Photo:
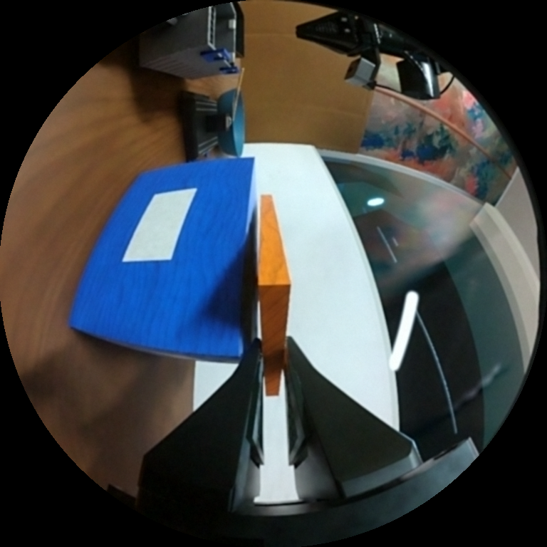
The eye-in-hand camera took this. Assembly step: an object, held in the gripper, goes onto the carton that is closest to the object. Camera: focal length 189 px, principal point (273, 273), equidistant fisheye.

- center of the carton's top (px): (254, 270)
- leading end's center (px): (261, 286)
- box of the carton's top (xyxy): [238, 156, 259, 365]
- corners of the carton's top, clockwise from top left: (255, 156), (259, 246), (258, 365), (238, 357)
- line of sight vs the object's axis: 89°
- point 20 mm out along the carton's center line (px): (278, 270)
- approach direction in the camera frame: [-1.00, 0.00, -0.03]
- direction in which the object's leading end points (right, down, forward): [-1.00, 0.02, -0.05]
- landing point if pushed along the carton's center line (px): (252, 286)
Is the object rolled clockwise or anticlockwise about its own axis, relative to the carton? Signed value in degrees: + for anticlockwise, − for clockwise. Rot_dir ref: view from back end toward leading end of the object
-25
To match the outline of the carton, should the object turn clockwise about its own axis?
no
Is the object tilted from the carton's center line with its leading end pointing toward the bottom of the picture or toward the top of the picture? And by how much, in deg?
down, 1°
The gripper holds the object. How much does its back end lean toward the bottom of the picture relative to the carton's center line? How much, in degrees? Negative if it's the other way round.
-1
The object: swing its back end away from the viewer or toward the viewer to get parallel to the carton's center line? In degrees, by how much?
toward, 1°
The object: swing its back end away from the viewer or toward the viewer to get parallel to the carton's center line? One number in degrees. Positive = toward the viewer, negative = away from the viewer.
1
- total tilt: 2°
